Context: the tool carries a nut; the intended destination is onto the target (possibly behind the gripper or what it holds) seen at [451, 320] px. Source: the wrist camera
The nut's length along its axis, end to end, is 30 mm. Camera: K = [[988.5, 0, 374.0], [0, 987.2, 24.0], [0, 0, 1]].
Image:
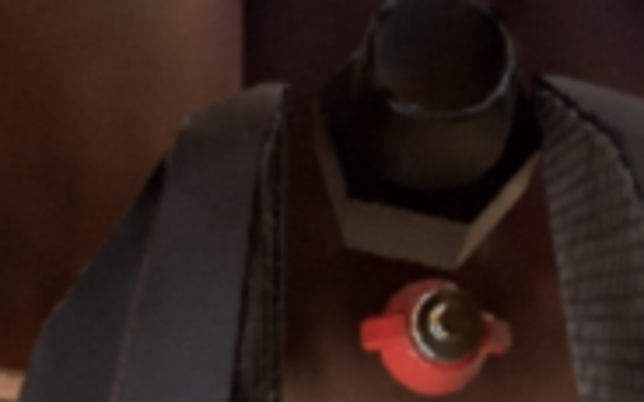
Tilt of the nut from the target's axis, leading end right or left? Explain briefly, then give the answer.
Leading end at [417, 172]
30 mm back along its center line: [441, 50]
If it were straight, that would be at [455, 87]
The difference has a component of 12.0 px left
At about 10.83 px/mm, that's 12.0 / 10.83 = 1.1 mm
Its back end leans asin(1.1 / 30) = 2° that way, so its leading end points right
Answer: right
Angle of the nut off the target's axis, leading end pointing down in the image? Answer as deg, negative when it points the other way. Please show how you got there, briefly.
Leading end at [417, 172]
30 mm back along its center line: [441, 50]
If it were straight, that would be at [455, 87]
The difference has a component of 37.5 px up in the image
At about 10.21 px/mm, that's 37.5 / 10.21 = 3.7 mm
Its back end leans asin(3.7 / 30) = 7° that way, so its leading end points down in the image
Answer: 7
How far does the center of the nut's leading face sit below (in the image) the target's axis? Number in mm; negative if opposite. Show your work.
Leading end at [417, 172], target at [451, 320]
Gap along the axis ≈ 35.8 mm
Pushed straight on, it lands at [390, 233]
Its miss has a component of 86.8 px up in the image
Scale that way ≈ 6.81 px/mm
Offset = 86.8 / 6.81 = 12.7 mm
Answer: -12.7
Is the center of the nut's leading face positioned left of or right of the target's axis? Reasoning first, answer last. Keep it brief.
Leading end at [417, 172], target at [451, 320]
Gap along the axis ≈ 35.8 mm
Pushed straight on, it lands at [390, 233]
Its miss has a component of 59.2 px left
Scale that way ≈ 6.65 px/mm
Offset = 59.2 / 6.65 = 8.9 mm
Answer: left
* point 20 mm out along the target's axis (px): [474, 301]
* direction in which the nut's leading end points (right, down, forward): [-0.04, 0.51, 0.86]
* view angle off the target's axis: 11°
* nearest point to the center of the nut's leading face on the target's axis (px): [497, 282]
